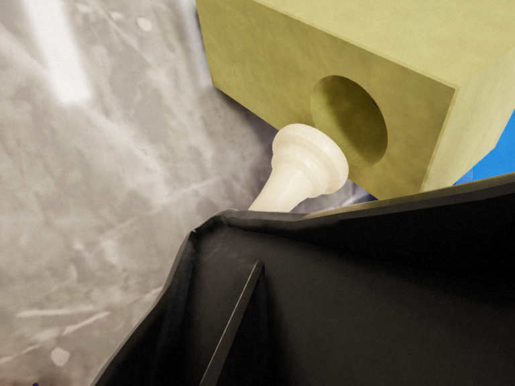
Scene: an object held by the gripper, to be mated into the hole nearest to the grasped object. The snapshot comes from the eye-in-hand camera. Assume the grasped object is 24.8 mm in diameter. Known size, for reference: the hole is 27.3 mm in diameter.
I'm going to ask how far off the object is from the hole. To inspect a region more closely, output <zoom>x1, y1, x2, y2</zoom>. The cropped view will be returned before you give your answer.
<zoom>270, 60, 480, 270</zoom>
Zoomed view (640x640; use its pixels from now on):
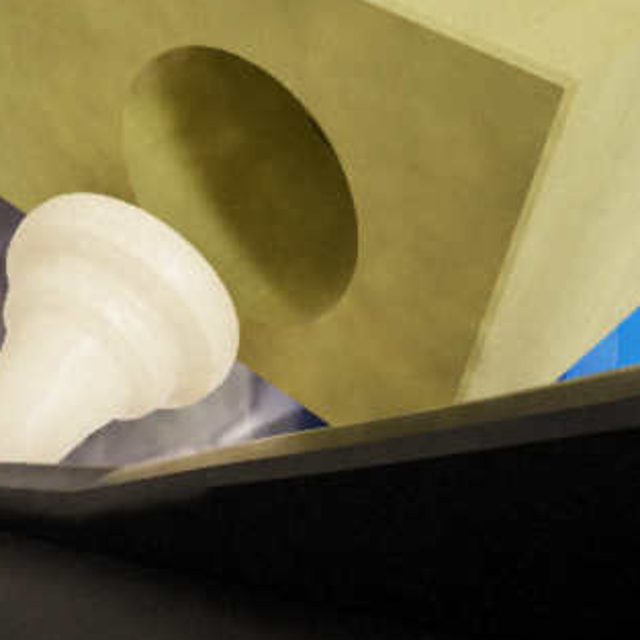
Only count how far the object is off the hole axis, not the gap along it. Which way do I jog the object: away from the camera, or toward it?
toward
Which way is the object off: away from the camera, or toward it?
away
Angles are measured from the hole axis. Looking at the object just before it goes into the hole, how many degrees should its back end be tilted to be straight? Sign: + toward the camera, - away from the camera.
-3.0°
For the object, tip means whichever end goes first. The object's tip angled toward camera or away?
away
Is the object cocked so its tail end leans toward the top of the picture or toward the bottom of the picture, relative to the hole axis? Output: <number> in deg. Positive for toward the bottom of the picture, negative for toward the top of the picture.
13.7
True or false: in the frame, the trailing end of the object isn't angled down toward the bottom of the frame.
False
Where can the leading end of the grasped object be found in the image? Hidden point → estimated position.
(131, 289)
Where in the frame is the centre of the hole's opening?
(230, 192)
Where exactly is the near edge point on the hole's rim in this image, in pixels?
(321, 128)
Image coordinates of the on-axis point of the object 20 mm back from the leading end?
(12, 433)
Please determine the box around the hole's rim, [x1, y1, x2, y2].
[122, 45, 358, 325]
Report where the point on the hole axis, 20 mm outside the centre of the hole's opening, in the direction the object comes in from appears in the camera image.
(65, 302)
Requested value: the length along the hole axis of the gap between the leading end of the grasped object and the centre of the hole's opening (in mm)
6.1 mm
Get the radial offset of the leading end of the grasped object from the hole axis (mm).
13.3 mm
